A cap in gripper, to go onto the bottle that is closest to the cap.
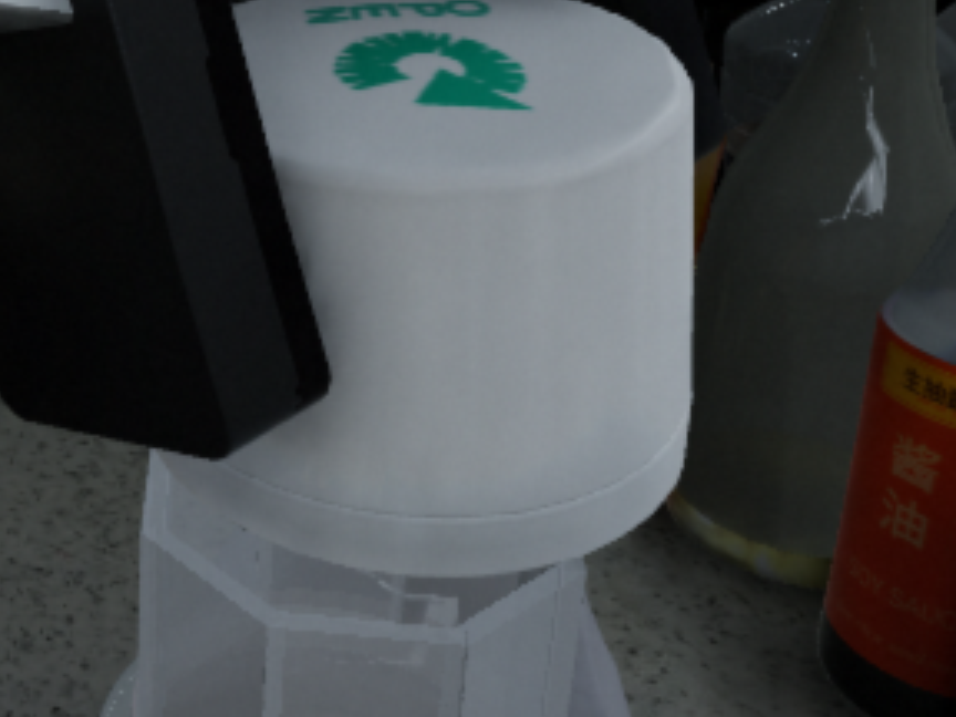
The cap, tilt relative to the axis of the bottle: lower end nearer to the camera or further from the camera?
Further

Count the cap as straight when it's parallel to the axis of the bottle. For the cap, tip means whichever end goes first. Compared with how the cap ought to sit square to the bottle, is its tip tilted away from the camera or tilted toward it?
Away from the camera

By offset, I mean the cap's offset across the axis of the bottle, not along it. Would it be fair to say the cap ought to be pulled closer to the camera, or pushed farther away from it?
pulled

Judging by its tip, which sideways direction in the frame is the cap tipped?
Right

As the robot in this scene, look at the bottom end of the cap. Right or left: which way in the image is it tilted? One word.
right

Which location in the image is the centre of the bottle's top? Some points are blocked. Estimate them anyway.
(353, 499)

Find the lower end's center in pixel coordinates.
(400, 401)

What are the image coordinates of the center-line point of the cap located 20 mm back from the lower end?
(403, 114)

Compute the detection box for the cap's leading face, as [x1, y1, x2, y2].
[141, 269, 683, 583]

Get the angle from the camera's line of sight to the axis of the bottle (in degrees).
56.1°

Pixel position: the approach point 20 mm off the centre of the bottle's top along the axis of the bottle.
(374, 208)

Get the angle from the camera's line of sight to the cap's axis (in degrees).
54.9°

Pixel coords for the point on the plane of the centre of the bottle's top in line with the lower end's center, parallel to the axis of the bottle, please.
(394, 476)

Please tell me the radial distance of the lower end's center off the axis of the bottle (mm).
4 mm
